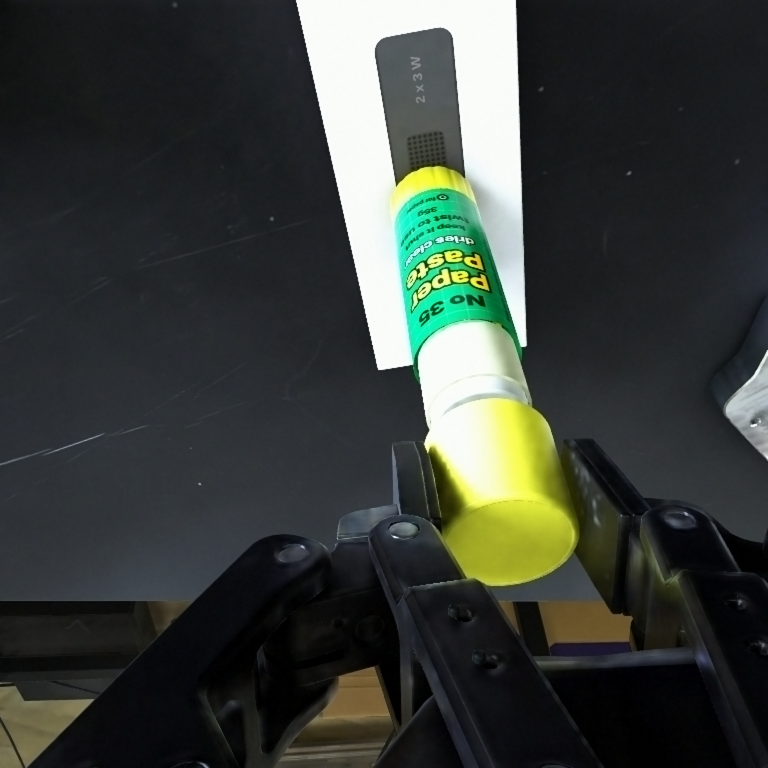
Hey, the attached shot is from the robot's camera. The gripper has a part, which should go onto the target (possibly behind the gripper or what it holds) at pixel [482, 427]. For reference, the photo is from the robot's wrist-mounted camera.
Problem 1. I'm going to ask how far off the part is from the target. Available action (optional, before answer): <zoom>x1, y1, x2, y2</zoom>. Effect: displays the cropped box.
<zoom>360, 290, 650, 580</zoom>
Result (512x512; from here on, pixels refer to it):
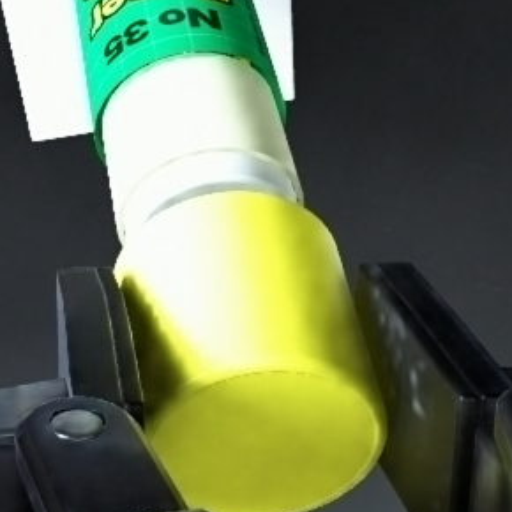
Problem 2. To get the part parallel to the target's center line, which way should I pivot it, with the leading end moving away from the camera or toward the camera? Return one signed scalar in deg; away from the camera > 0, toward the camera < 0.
-4.0
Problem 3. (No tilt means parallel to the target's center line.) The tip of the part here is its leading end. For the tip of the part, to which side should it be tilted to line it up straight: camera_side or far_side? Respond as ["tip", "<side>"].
["tip", "camera_side"]
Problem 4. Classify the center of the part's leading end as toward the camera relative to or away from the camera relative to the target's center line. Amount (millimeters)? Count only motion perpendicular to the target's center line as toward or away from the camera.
3.0 mm toward
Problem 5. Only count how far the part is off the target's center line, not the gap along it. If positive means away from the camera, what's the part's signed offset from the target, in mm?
-3.0 mm
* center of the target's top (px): (216, 241)
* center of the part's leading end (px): (225, 276)
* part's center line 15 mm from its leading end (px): (242, 360)
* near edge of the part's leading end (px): (206, 193)
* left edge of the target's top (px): (129, 260)
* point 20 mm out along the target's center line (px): (241, 353)
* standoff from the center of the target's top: 9.2 mm
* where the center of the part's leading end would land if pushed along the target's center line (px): (213, 227)
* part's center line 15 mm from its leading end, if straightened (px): (245, 365)
